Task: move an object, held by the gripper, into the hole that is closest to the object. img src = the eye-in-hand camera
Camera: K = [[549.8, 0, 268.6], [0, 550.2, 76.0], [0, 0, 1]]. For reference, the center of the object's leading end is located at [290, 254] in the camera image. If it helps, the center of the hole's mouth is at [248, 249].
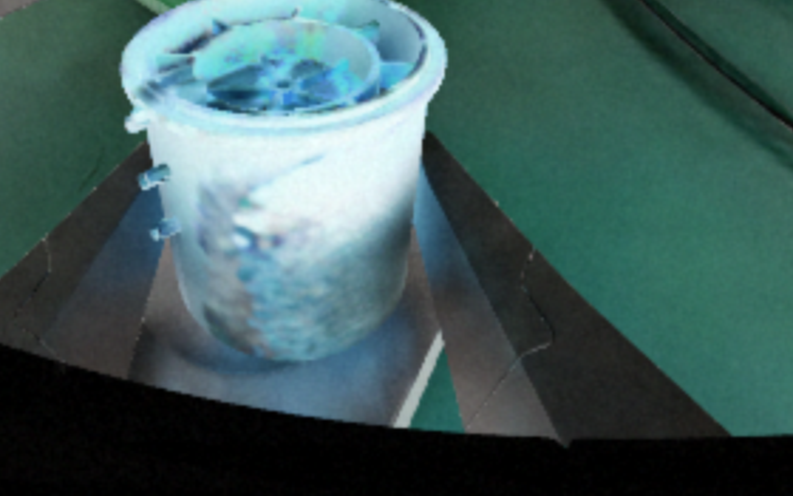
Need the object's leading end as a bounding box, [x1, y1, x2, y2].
[177, 178, 406, 363]

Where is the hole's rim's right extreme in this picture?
[365, 245]

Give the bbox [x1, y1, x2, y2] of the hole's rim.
[129, 158, 365, 375]

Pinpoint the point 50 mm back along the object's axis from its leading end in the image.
[282, 61]

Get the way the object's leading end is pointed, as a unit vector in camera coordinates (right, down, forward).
[0.05, 0.86, 0.52]

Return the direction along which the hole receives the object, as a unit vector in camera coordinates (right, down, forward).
[0.02, 0.74, 0.67]

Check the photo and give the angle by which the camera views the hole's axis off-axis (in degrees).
31°

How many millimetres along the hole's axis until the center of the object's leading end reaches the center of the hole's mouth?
5.4 mm

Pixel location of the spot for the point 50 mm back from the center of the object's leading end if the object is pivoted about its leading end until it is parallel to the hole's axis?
[293, 94]

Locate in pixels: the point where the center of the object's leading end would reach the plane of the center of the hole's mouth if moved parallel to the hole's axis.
[290, 266]

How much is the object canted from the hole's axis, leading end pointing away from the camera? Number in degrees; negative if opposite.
-11

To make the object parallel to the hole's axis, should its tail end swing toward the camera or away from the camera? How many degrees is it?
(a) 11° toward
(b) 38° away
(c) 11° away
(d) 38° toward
a

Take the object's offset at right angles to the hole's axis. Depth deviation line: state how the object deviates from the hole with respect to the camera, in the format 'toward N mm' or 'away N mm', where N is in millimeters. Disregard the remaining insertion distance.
toward 4.8 mm

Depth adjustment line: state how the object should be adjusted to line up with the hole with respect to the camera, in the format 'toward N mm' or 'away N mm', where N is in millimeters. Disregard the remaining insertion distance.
away 4.8 mm

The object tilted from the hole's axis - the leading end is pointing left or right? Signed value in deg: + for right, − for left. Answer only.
+2

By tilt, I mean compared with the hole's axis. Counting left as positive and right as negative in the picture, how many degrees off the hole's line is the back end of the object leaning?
2°
